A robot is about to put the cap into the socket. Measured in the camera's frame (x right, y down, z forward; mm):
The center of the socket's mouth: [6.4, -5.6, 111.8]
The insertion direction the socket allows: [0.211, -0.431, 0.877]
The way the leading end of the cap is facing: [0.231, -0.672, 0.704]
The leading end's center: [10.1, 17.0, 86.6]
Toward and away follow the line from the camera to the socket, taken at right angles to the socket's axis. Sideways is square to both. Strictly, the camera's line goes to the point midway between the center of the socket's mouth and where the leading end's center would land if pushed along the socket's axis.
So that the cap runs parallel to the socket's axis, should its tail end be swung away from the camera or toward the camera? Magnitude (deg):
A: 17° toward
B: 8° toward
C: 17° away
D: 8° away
A
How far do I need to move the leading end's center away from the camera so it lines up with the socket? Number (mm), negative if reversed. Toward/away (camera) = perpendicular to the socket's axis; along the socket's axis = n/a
-6.7
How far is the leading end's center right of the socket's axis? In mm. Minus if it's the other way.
+12.2
